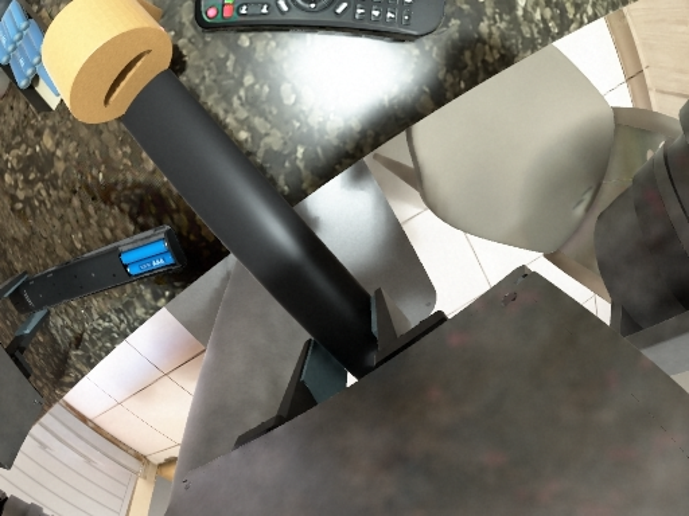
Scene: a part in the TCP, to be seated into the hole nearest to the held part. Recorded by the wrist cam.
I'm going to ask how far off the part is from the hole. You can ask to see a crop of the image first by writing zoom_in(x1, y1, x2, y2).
zoom_in(20, 0, 410, 390)
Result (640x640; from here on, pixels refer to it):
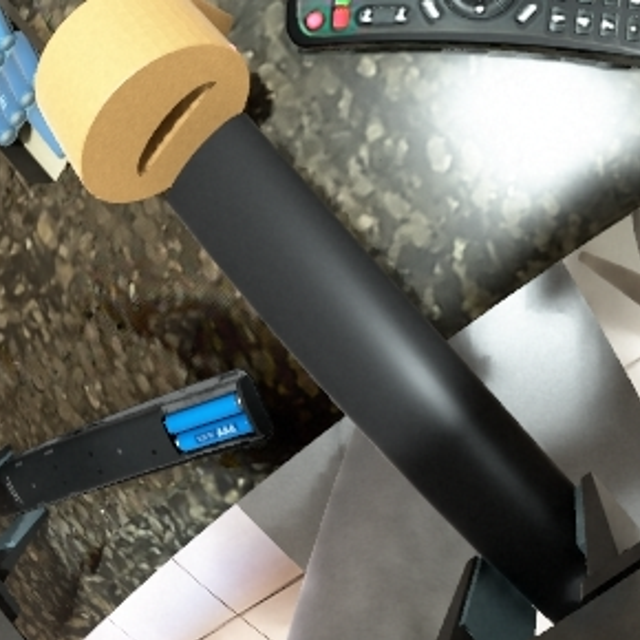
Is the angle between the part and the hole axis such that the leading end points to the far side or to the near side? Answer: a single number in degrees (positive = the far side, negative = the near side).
-4
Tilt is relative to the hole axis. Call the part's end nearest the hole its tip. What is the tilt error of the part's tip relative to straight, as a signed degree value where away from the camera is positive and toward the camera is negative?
-4°
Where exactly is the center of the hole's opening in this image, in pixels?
(168, 127)
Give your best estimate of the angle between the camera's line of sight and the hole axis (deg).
51°
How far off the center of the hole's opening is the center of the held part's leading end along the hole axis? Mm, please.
18 mm
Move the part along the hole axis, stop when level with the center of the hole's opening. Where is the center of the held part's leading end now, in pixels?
(172, 124)
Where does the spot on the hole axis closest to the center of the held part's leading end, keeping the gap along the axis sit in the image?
(194, 161)
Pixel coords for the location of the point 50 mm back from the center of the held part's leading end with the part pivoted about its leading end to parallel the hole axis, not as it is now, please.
(288, 268)
